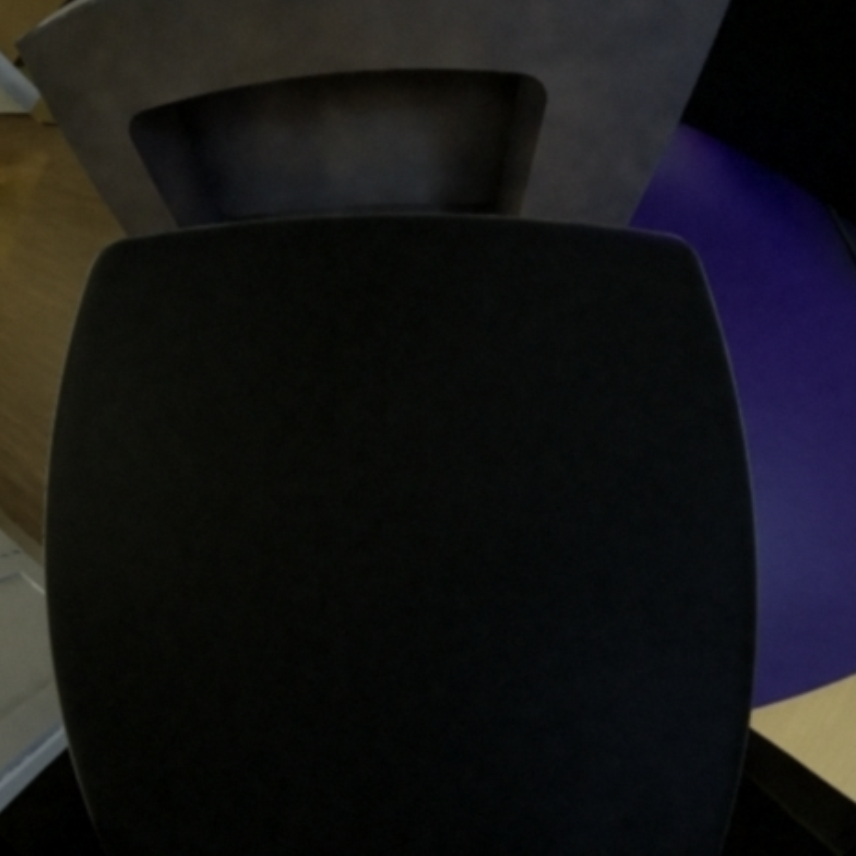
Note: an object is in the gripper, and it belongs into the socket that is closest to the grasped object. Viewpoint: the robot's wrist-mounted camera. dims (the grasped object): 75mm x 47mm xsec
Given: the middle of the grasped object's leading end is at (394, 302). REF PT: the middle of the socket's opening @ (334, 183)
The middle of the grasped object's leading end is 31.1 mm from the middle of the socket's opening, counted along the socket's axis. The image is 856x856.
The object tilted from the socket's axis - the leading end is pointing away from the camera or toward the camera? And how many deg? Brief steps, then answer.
Leading end at (394, 302)
50 mm back along its center line: (403, 659)
If it were straight, that would be at (403, 671)
The difference has a component of 10.9 px away from the camera
At about 1.93 px/mm, that's 10.9 / 1.93 = 5.6 mm
Its rear end leans asin(5.6 / 50) = 6° that way, so its leading end points toward the camera
Answer: Toward, 6°
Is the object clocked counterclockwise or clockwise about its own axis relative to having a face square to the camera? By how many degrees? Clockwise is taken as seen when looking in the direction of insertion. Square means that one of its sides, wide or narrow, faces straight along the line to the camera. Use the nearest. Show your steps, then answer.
Across its leading end, its midline runs from (174, 312) to (617, 307)
Square to the camera, that would run from (173, 310) to (616, 308)
So it's rolled about 1° counterclockwise
Answer: Counterclockwise, 1°
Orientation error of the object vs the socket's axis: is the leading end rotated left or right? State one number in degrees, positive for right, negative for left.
-1
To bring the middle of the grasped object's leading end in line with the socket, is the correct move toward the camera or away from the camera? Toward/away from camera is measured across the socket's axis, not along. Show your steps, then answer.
Leading end at (394, 302), socket at (334, 183)
Gap along the axis ≈ 31.1 mm
Pushed straight in, it lands at (396, 173)
Its miss has a component of 14.2 px toward the camera
Scale that way ≈ 3.91 px/mm
Offset = 14.2 / 3.91 = 3.6 mm
Answer: Away
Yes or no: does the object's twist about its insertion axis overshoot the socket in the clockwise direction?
Yes
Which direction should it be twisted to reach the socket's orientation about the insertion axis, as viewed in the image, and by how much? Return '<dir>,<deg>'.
counterclockwise,2
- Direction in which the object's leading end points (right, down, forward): [-0.04, -0.95, 0.31]
